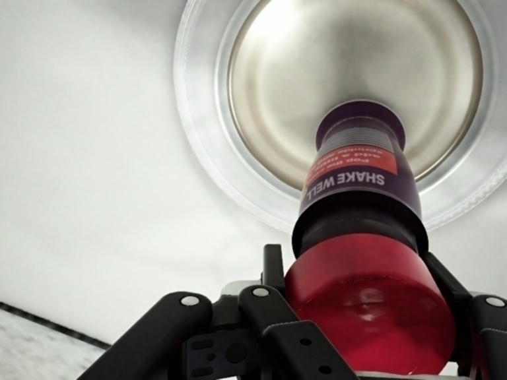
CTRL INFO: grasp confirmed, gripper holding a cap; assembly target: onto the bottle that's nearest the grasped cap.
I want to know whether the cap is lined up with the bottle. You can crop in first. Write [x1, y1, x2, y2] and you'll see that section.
[240, 140, 480, 380]
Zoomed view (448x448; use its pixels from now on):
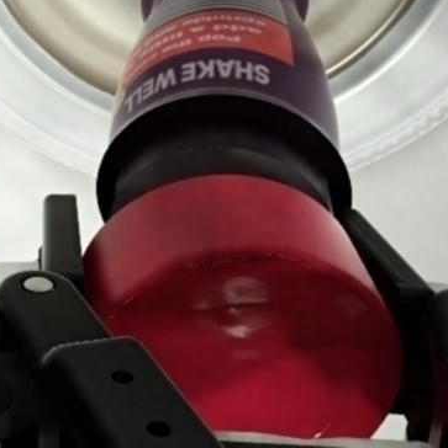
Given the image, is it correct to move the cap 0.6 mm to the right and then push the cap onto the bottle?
No. Swing the cap's rear end 11° to the left and 6° further from the camera, pivoting on its leading end. Then make that move, and guide it straight on.
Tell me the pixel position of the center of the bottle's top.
(218, 237)
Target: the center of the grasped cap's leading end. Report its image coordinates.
(214, 294)
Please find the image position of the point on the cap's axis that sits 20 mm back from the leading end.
(237, 378)
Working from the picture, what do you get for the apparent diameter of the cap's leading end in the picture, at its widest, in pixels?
286 px
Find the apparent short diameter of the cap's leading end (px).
225 px
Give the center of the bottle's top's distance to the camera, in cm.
16.3 cm
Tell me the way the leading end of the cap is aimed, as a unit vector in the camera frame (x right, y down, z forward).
[0.03, -0.42, 0.91]
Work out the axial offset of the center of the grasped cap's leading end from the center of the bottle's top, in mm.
15.1 mm
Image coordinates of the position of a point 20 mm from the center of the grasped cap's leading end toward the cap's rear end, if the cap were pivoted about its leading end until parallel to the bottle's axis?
(212, 387)
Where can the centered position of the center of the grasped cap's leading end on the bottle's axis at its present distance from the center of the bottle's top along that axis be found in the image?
(217, 294)
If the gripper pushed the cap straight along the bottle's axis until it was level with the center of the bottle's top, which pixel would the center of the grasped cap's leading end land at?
(215, 238)
